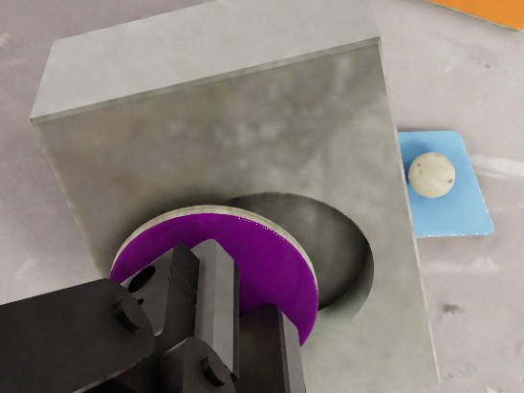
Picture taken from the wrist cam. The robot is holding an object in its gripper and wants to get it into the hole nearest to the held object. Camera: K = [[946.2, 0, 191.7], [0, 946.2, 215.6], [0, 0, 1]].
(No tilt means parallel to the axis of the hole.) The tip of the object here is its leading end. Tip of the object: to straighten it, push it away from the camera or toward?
Toward
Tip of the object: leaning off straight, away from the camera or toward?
Away
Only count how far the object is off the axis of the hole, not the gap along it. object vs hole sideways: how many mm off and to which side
11.4 mm, left
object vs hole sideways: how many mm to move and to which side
11.4 mm, right
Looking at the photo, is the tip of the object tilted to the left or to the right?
To the right.
